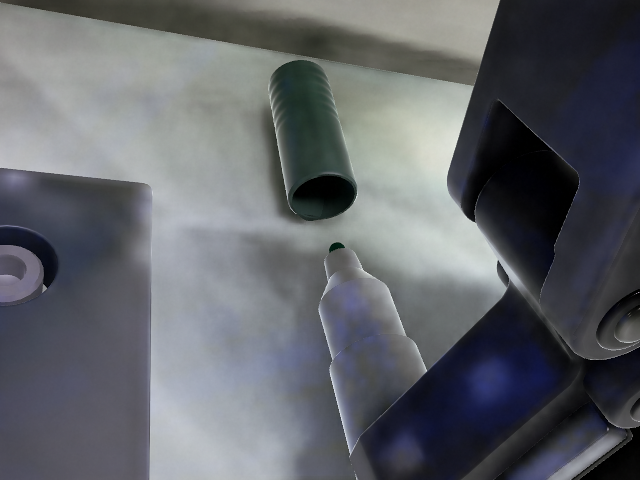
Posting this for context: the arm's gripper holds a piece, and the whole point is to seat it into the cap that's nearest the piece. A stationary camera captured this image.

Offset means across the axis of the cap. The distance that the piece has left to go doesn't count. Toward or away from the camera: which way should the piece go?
Away from the camera

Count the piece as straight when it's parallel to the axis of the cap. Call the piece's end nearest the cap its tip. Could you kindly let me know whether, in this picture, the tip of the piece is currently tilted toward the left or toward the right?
The tip is tilted toward the left.

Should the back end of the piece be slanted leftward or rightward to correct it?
It should be slanted leftward.

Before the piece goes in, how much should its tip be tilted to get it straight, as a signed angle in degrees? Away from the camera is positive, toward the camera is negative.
-4.0°

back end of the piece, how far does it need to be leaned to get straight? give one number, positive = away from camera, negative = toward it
+4.0°

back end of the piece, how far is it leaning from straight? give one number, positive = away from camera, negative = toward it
-4.0°
